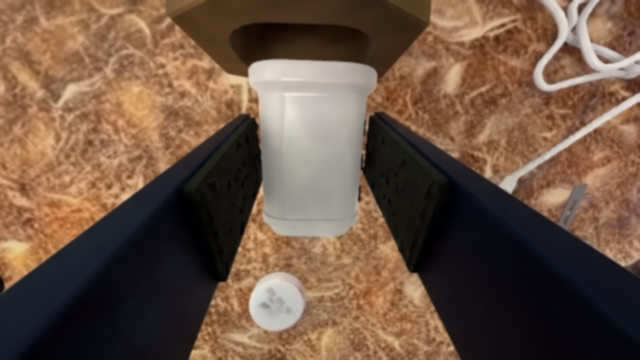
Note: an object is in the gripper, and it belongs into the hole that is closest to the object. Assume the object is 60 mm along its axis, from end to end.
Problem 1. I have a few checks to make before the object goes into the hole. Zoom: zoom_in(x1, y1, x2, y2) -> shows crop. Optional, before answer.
zoom_in(200, 0, 520, 320)
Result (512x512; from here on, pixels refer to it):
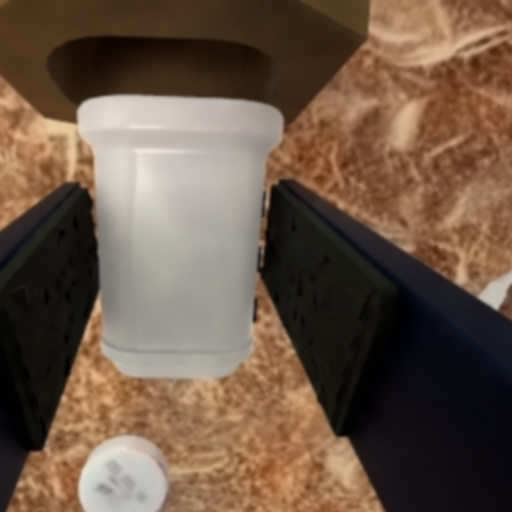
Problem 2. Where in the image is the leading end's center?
(181, 116)
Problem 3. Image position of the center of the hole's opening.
(166, 89)
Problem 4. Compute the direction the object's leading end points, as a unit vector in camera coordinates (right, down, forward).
[0.03, -0.97, -0.26]
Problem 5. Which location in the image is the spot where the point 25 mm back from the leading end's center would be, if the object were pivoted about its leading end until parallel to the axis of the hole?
(180, 229)
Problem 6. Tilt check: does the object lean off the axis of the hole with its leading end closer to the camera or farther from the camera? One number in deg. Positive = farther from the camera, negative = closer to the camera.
-8.4
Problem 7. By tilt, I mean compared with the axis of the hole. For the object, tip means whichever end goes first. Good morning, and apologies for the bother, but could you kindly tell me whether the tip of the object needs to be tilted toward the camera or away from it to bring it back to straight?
Away
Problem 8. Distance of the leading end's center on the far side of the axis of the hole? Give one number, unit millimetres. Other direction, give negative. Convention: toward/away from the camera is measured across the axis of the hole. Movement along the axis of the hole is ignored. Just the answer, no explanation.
2
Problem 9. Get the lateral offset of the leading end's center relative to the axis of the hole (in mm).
4
